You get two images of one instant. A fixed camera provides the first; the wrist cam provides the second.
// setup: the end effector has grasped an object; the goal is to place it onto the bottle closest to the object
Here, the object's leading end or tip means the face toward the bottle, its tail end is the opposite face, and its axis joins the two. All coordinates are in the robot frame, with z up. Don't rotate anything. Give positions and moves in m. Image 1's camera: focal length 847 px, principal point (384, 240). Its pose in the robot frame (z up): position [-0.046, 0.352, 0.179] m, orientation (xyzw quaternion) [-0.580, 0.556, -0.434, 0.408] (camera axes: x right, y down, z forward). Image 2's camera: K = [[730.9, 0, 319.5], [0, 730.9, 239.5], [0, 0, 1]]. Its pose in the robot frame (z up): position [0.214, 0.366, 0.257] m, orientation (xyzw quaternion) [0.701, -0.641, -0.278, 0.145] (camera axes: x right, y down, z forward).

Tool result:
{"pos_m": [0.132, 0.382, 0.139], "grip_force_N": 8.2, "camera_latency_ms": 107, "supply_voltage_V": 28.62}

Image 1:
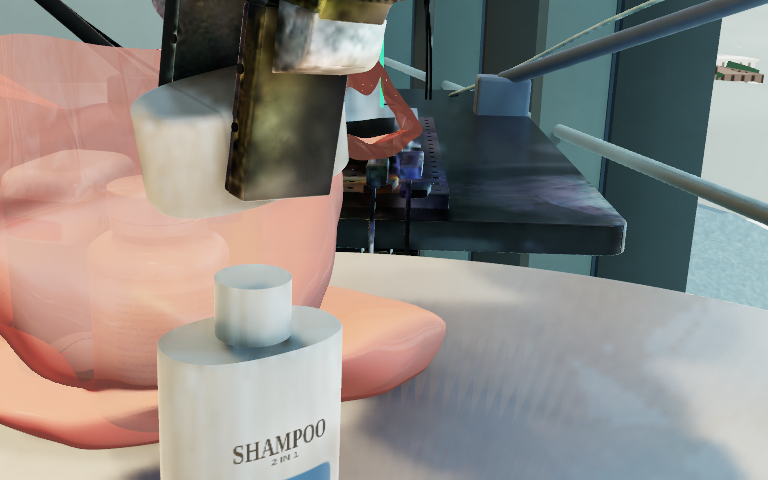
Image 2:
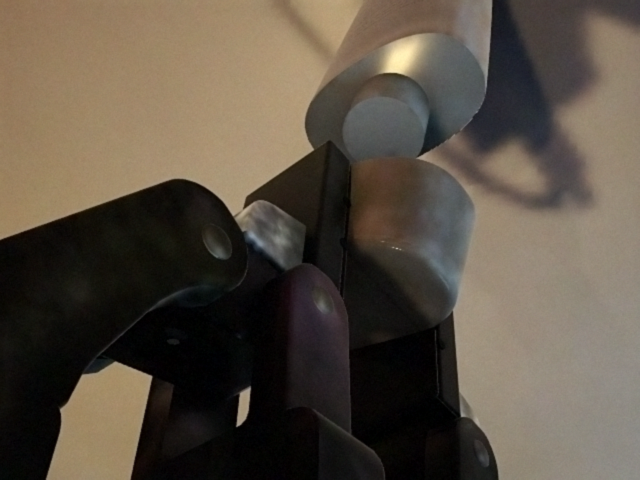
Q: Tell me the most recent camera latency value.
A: 107 ms
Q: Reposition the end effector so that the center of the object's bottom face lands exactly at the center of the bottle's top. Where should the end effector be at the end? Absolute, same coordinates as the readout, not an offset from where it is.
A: [0.139, 0.382, 0.114]
